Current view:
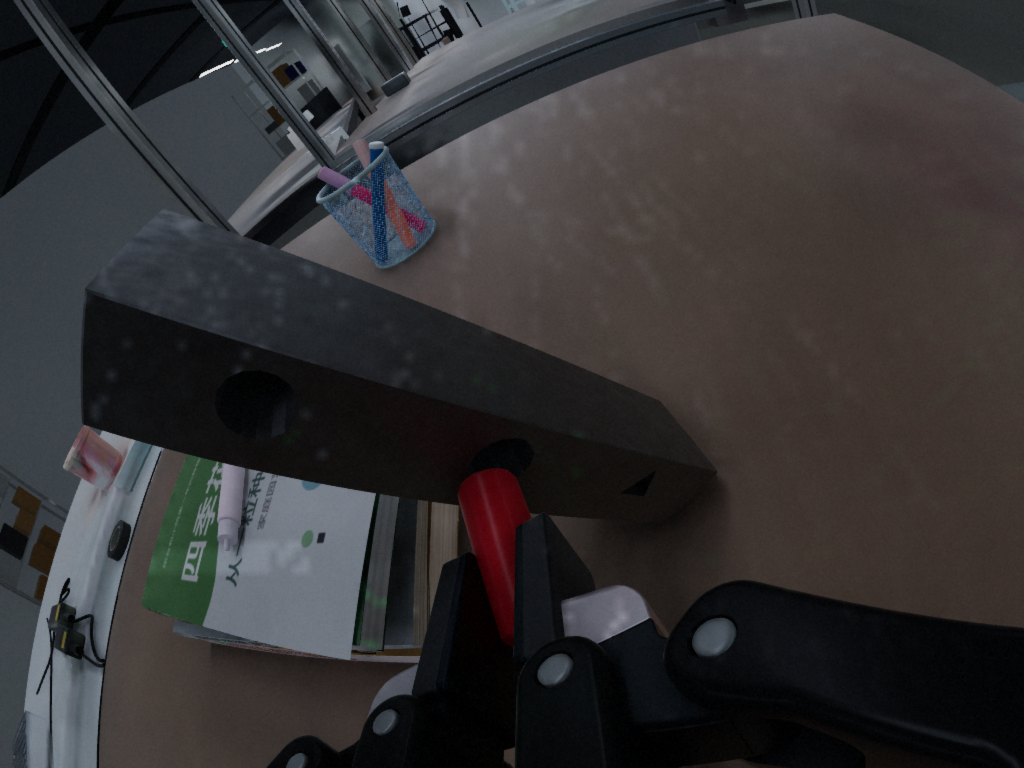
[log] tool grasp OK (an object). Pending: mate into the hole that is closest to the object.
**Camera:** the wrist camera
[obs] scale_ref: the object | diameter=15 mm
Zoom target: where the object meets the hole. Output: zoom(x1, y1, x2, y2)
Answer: zoom(370, 400, 610, 640)
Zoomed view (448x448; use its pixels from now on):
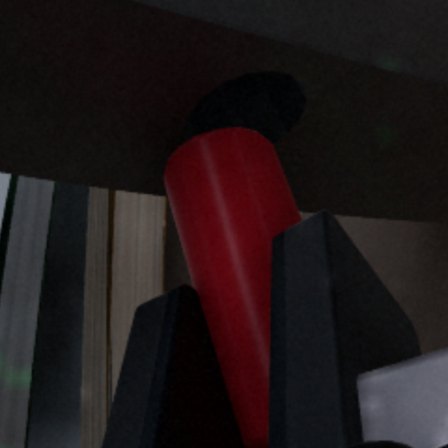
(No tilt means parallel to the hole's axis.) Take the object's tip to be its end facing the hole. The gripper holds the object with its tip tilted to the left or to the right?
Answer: The tip is tilted to the right.
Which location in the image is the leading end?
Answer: (216, 158)
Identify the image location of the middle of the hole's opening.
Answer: (246, 117)
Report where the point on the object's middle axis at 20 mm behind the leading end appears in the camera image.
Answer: (260, 290)
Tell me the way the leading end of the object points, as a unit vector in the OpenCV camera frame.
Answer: [-0.29, -0.64, 0.71]
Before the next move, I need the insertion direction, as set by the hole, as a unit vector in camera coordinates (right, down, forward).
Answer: [-0.34, -0.61, 0.71]
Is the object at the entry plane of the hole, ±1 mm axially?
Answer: no
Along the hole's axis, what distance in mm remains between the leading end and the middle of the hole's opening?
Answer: 4 mm
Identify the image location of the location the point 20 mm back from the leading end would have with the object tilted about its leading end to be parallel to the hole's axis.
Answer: (268, 285)
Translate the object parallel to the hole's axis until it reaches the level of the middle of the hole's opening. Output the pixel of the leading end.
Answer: (206, 133)
